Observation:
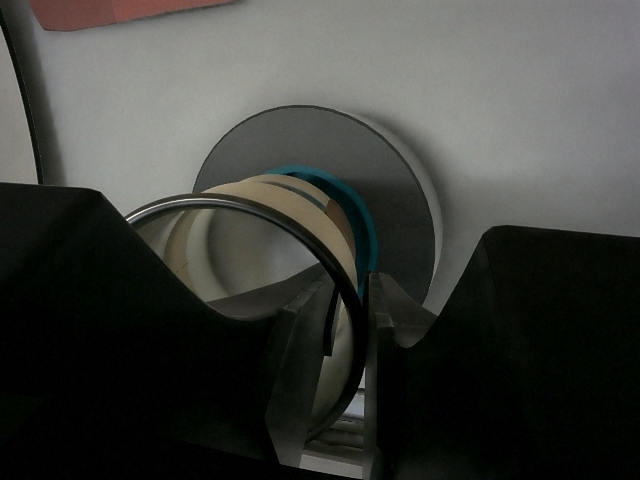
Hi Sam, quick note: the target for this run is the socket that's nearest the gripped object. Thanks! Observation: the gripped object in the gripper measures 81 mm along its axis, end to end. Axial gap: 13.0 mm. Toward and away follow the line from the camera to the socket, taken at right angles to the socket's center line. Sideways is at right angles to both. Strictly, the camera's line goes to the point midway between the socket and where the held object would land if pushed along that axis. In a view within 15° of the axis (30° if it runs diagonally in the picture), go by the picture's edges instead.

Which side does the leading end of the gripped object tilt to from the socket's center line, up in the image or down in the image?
Up
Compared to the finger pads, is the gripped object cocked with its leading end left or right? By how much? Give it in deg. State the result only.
Left, 3°
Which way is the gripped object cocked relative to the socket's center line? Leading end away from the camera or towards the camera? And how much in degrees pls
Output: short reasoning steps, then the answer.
Leading end at [278, 247]
30 mm back along its center line: [262, 271]
If it were straight, that would be at [242, 265]
The difference has a component of 12.5 px towards the camera
At about 2.17 px/mm, that's 12.5 / 2.17 = 5.8 mm
Its back end leans asin(5.8 / 30) = 11° that way, so its leading end points away from the camera
=> Away, 11°
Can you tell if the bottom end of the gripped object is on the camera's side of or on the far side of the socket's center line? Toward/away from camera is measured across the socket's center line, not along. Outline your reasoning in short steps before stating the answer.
Leading end at [278, 247], socket at [297, 244]
Gap along the axis ≈ 13.0 mm
Pushed straight in, it lands at [290, 241]
Its miss has a component of 4.6 px away from the camera
Scale that way ≈ 1.84 px/mm
Offset = 4.6 / 1.84 = 2.5 mm
=> Far side
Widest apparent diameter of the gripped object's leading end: 143 px
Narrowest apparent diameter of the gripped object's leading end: 133 px
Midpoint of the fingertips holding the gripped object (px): [354, 263]
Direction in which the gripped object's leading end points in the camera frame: [0.11, -0.29, 0.95]
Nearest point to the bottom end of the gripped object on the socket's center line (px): [285, 251]
